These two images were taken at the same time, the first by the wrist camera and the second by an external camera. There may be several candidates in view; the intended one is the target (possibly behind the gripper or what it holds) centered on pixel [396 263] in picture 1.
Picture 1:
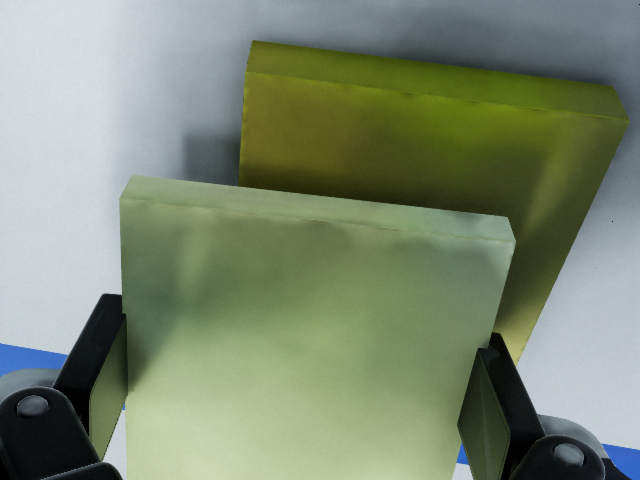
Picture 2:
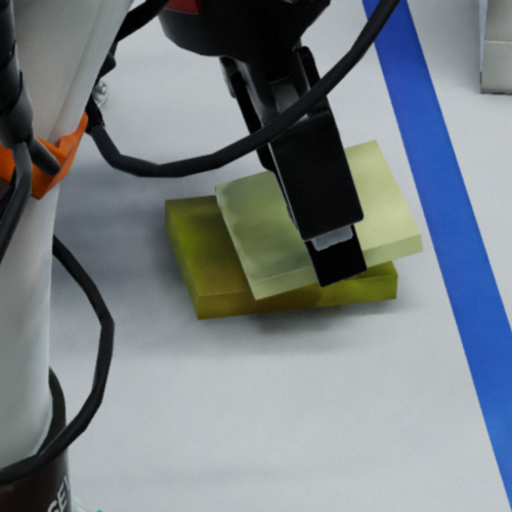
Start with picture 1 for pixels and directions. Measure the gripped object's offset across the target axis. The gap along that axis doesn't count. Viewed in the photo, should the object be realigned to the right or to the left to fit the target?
Right
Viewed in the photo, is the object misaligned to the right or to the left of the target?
Left
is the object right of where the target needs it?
no
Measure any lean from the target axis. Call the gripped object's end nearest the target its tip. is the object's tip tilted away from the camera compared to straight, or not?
yes
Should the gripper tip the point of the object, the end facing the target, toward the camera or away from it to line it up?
Toward the camera
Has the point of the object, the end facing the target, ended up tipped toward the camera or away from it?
Away from it
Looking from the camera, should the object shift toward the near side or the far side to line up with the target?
Near side
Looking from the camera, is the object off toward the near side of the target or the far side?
Far side
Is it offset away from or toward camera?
Away
